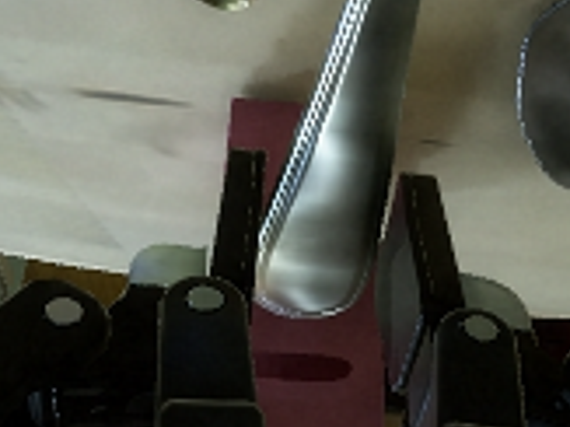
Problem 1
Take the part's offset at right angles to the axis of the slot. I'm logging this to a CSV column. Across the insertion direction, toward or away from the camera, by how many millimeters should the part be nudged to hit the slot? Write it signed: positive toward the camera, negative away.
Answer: 6.9

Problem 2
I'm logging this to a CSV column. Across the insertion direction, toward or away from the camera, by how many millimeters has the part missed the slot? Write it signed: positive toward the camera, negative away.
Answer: -6.9

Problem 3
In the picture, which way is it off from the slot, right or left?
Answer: left

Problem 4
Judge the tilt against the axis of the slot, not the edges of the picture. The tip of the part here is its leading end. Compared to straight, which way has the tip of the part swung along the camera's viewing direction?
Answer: Toward the camera
